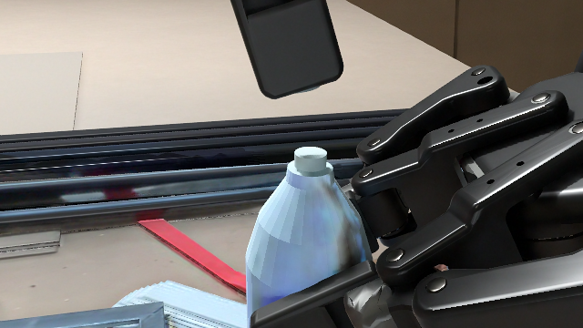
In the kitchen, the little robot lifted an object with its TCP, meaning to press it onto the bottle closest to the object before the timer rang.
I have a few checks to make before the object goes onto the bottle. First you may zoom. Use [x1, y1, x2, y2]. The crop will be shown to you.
[210, 70, 350, 210]
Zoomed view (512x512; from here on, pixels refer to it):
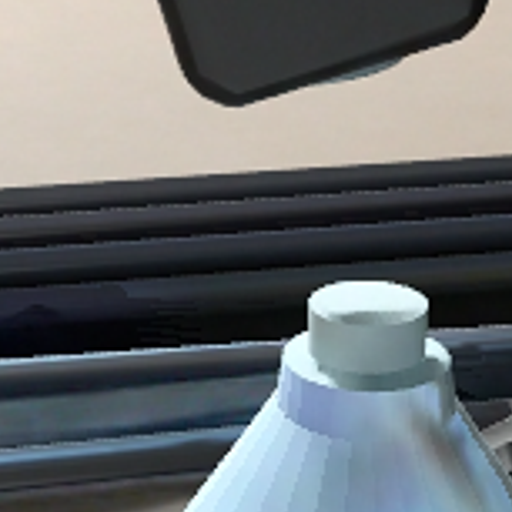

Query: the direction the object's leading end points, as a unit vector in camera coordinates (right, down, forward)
[0.11, 0.92, 0.37]

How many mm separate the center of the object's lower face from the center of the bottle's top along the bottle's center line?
19 mm

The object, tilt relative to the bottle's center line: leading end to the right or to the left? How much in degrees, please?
right, 8°

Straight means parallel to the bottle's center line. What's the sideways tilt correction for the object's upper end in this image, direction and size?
Right, 8°

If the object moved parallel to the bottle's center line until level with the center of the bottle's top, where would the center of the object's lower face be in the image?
(310, 298)

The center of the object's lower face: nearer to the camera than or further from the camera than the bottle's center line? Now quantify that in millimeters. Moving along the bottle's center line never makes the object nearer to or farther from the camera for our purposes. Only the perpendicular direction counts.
further, 1 mm

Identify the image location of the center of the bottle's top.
(368, 303)

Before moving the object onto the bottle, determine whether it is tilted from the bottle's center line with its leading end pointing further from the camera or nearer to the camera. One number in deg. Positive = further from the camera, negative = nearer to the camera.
-1

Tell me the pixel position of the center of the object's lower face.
(316, 61)
